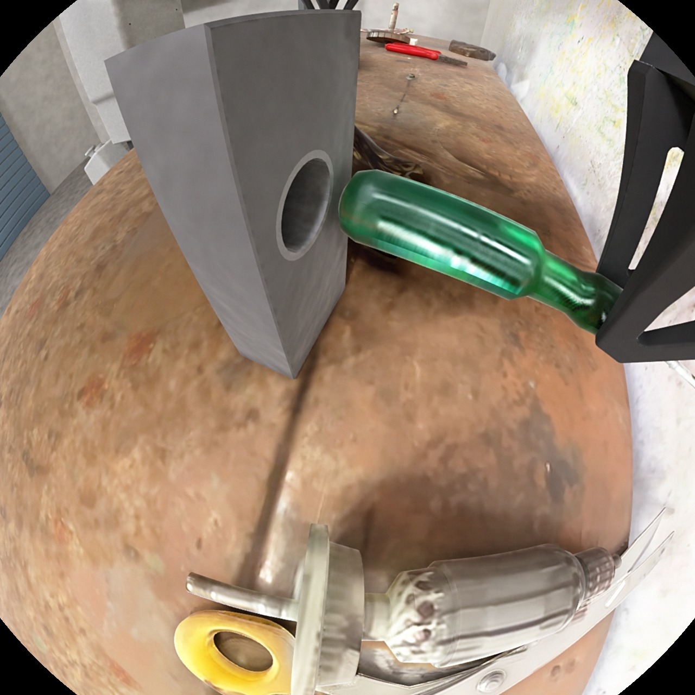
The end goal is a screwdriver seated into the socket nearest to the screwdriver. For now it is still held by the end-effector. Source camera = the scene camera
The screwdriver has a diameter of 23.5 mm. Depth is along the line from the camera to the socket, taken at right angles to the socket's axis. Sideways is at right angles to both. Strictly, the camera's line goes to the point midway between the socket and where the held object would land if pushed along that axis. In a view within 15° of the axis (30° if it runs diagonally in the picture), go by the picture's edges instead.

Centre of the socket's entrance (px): x=308, y=206
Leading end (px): x=343, y=198
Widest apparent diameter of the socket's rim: 98 px
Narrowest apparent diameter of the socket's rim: 42 px
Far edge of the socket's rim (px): x=326, y=209
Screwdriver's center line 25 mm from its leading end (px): x=422, y=223
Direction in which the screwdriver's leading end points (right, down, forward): [-0.92, -0.36, 0.13]
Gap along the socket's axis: 3 mm
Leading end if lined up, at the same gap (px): x=318, y=208
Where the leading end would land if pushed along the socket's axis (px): x=334, y=196
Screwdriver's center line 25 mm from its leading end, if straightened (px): x=422, y=223
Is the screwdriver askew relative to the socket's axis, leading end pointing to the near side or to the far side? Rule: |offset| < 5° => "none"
none
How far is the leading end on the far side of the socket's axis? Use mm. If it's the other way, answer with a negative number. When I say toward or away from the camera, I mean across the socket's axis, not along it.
+17
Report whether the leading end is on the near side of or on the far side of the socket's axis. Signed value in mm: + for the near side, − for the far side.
-17
